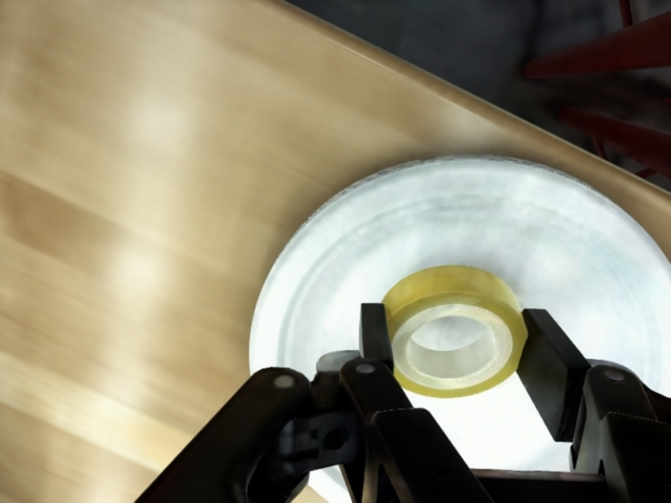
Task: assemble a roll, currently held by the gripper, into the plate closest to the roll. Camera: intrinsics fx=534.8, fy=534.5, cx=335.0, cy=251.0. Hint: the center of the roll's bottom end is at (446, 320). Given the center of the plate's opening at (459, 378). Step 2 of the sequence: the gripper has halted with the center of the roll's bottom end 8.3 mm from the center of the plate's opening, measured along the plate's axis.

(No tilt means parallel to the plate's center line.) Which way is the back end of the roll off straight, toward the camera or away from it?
Away from the camera, by 17°.
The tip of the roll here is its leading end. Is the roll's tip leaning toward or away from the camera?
It's leaning toward the camera.
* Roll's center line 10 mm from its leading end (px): (450, 342)
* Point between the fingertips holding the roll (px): (447, 330)
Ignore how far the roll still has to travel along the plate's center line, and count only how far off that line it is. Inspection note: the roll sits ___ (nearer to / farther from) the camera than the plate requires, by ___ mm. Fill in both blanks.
Nearer to, 27 mm
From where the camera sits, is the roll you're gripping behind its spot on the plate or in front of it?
In front
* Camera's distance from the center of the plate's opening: 20.0 cm
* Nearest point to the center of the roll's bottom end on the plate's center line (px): (462, 391)
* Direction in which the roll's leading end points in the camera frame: [0.04, -0.57, 0.82]
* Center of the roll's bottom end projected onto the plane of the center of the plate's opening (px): (444, 310)
